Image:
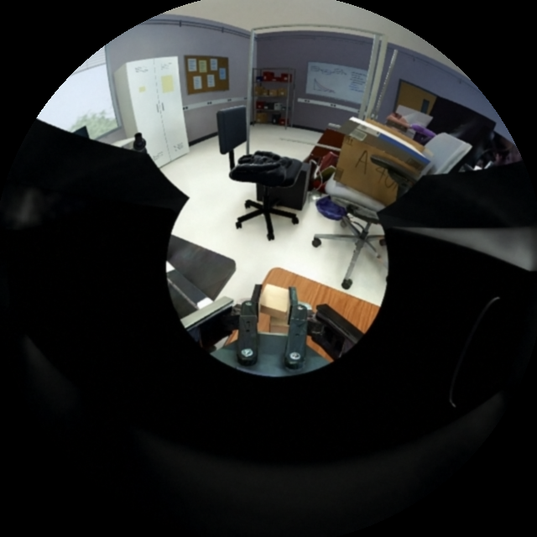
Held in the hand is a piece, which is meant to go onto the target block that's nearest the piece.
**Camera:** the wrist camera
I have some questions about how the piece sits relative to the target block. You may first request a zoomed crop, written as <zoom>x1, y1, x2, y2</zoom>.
<zoom>230, 270, 330, 370</zoom>
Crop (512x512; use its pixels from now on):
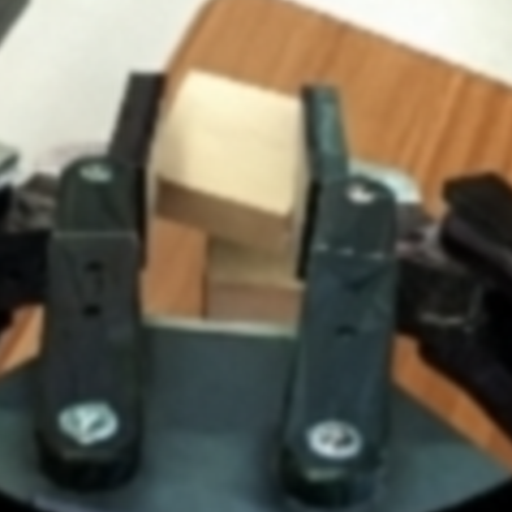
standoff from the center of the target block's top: 9.6 mm

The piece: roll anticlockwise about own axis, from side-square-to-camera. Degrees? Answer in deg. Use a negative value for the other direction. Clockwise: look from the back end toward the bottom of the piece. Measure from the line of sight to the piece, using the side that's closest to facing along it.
-13
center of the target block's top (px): [277, 219]
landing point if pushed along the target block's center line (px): [229, 200]

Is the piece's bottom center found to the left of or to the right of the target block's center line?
left

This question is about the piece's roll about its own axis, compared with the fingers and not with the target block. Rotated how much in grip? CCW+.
-15°

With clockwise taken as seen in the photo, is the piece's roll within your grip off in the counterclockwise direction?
No

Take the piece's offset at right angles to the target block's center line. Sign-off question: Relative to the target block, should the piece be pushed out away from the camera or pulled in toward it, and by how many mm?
In toward the camera, 2.8 mm

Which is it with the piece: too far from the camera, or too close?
Too far from the camera, 2.8 mm.
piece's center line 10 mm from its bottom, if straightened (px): [234, 158]
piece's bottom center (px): [232, 180]

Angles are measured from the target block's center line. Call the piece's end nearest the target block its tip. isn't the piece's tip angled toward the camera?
yes

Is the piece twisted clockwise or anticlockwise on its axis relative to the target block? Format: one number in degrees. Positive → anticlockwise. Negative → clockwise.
-14

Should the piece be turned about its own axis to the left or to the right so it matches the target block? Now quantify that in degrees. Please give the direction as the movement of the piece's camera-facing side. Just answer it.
right, 14 degrees
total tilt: 10 degrees
